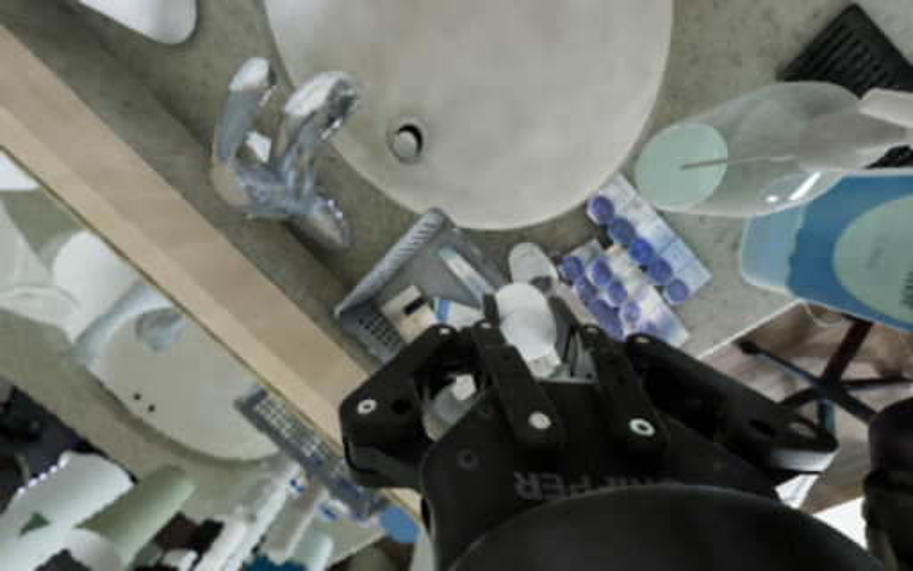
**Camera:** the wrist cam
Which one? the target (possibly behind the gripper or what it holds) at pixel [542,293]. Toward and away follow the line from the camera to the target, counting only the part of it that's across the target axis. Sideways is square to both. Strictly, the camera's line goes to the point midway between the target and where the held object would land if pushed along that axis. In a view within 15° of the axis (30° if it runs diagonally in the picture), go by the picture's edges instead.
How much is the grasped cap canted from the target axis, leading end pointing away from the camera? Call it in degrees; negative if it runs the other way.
-5
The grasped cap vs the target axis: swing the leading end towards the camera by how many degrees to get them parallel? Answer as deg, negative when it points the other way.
-5
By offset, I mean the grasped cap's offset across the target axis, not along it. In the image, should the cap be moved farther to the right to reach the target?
Yes
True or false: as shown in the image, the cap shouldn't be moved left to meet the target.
True
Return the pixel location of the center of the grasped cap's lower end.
(517, 307)
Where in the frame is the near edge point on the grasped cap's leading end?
(508, 283)
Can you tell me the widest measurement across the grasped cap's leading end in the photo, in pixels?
55
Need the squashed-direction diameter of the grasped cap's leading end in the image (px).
48
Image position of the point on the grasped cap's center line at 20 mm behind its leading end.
(522, 322)
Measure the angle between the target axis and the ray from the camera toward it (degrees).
21
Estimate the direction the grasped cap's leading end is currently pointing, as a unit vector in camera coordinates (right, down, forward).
[0.07, -0.36, 0.93]
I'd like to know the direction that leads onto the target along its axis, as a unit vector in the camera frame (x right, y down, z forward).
[0.12, -0.29, 0.95]
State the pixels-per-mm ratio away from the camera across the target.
1.4
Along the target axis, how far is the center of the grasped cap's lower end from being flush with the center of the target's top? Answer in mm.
Hard to tell at this size: about 5 to 26 mm. A closer look would help.
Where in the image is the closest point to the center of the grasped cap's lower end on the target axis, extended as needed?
(547, 303)
